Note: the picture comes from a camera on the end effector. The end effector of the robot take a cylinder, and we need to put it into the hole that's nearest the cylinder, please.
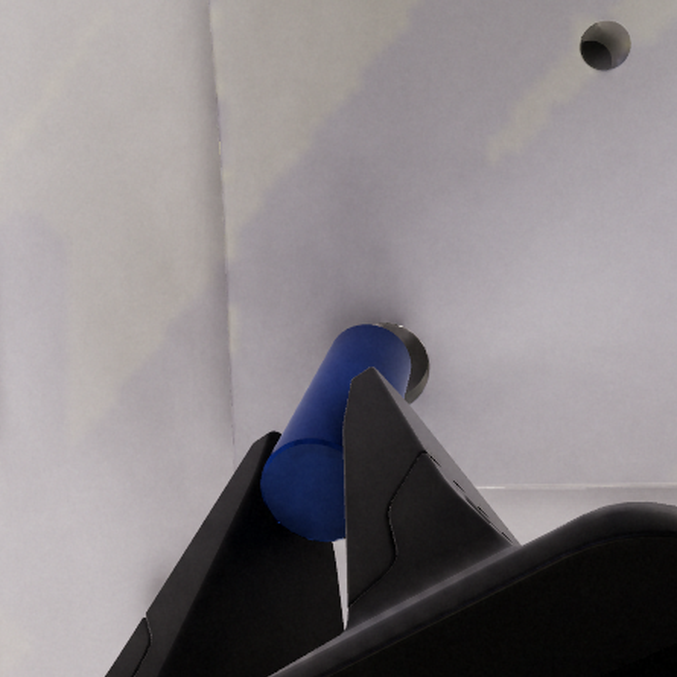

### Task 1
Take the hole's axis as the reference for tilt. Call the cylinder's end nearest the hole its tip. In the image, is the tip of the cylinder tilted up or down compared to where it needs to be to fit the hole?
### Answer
up

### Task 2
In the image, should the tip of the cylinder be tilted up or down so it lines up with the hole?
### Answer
down

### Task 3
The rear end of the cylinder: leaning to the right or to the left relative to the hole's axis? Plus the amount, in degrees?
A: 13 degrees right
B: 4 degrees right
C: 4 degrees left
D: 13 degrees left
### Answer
C

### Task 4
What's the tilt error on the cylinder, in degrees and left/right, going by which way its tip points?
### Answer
4° right

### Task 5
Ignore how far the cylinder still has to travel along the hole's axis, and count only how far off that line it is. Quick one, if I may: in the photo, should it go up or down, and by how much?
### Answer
Down, 1.5 mm

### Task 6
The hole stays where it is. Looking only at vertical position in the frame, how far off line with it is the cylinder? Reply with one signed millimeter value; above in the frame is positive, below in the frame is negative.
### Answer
+1.5 mm

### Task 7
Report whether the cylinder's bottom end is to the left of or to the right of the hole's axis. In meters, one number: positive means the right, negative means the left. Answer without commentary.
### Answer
-0.0027

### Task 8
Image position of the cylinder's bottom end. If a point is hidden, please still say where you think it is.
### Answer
[369, 361]

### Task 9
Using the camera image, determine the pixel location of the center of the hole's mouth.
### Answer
[384, 367]

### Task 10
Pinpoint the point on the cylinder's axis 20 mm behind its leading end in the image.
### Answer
[353, 403]

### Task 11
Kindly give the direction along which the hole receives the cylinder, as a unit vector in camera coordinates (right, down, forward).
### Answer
[0.14, -0.06, 0.99]

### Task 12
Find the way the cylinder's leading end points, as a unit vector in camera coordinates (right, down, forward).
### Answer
[0.22, -0.26, 0.94]

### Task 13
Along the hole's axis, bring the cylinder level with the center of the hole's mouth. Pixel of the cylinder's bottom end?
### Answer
[370, 359]

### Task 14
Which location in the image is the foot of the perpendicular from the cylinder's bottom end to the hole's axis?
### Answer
[383, 369]
